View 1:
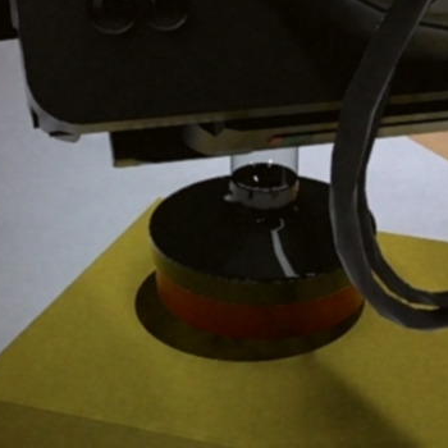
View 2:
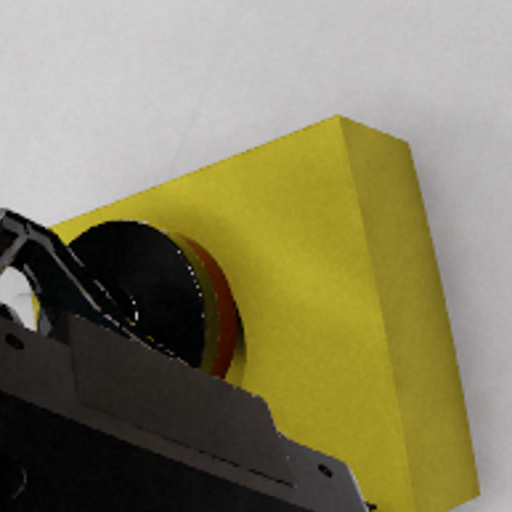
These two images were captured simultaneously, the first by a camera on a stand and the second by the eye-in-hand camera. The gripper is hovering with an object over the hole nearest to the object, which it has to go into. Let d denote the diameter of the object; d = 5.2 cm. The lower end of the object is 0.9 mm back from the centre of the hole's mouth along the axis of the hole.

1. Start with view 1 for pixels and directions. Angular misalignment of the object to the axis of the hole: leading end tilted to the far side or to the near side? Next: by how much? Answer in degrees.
1° to the far side

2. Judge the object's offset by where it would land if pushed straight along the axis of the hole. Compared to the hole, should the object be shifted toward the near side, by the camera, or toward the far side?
Toward the near side, 5.8 mm.

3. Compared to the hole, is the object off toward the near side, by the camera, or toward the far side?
Toward the far side, 5.8 mm.
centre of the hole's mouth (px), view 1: (251, 296)
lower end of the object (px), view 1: (263, 280)
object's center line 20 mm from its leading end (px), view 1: (264, 205)
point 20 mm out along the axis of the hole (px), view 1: (250, 219)
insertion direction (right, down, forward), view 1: [-0.04, 0.89, 0.45]
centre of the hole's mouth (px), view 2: (157, 352)
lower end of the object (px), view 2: (154, 327)
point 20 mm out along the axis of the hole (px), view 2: (106, 353)
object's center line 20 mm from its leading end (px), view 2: (104, 327)
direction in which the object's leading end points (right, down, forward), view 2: [0.69, 0.14, 0.71]
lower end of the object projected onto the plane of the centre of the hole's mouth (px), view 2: (156, 327)
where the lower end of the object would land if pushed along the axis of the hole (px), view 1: (263, 283)

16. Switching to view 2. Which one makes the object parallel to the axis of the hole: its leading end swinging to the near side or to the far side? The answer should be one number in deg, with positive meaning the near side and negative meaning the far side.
1
